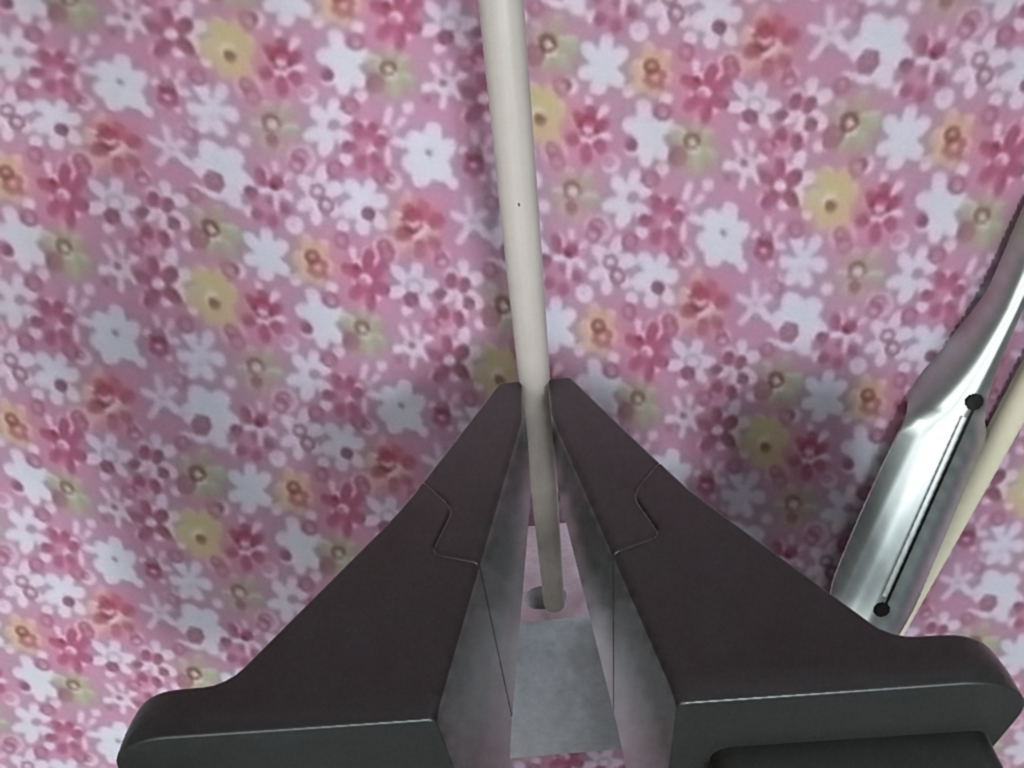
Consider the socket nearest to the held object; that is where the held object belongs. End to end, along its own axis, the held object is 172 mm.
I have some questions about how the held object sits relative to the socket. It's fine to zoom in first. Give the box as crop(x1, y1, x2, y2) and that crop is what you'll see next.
crop(400, 380, 660, 640)
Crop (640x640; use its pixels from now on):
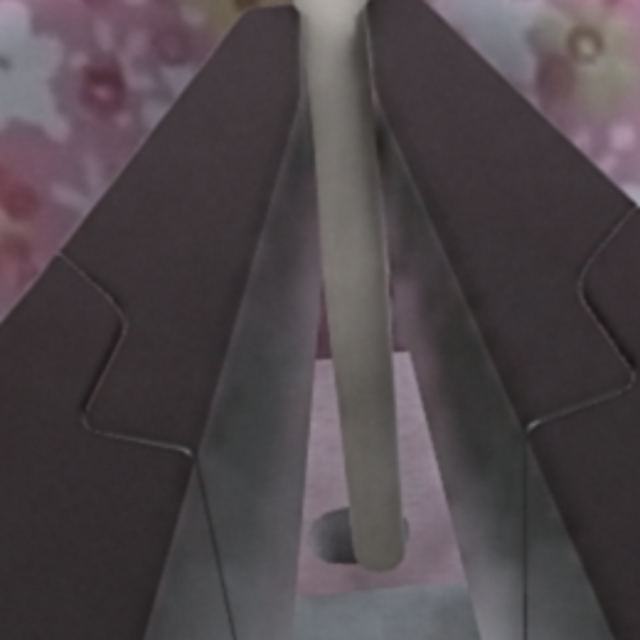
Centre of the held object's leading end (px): (380, 556)
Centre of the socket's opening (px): (358, 534)
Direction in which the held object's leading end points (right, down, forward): [0.09, 0.88, 0.47]
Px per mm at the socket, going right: 11.1
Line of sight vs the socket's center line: 57 degrees
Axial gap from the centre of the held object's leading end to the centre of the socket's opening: 2.6 mm
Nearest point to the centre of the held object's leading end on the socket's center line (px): (355, 509)
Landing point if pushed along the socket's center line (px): (383, 582)
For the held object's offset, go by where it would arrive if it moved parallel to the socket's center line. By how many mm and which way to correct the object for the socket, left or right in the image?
1.7 mm left
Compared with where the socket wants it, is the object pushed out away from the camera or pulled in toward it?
Pulled in
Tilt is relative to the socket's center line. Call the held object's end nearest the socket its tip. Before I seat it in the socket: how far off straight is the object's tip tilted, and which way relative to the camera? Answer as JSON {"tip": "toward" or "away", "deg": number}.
{"tip": "away", "deg": 12}
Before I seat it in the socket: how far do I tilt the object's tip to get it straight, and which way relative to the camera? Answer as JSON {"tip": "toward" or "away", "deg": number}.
{"tip": "toward", "deg": 12}
